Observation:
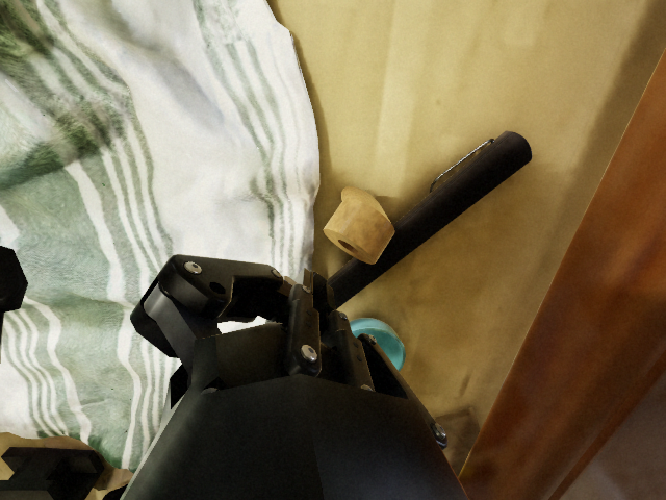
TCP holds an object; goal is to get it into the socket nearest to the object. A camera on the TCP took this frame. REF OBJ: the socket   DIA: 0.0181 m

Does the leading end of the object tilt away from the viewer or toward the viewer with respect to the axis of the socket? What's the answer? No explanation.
away
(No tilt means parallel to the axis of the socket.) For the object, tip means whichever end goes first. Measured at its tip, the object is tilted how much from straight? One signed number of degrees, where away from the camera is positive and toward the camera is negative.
+6°
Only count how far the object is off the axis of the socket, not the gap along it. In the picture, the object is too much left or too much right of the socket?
Too much left
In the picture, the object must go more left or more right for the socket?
More right
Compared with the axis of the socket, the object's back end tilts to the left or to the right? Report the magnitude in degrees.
0°
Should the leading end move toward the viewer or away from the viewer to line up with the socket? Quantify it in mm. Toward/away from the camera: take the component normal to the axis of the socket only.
Unclear from this view: probably between 9 mm toward and 6 mm away. A closer look or another angle would help.
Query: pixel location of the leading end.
[319, 275]
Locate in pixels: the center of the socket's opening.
[348, 247]
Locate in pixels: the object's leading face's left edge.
[310, 269]
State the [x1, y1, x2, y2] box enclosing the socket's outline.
[337, 239, 359, 254]
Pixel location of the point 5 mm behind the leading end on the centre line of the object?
[315, 281]
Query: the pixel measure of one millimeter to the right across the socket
1.4
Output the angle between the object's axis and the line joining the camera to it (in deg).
80°
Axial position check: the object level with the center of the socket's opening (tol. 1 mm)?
no
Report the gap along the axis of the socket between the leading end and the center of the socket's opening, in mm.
28 mm
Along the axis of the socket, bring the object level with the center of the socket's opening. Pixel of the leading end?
[342, 241]
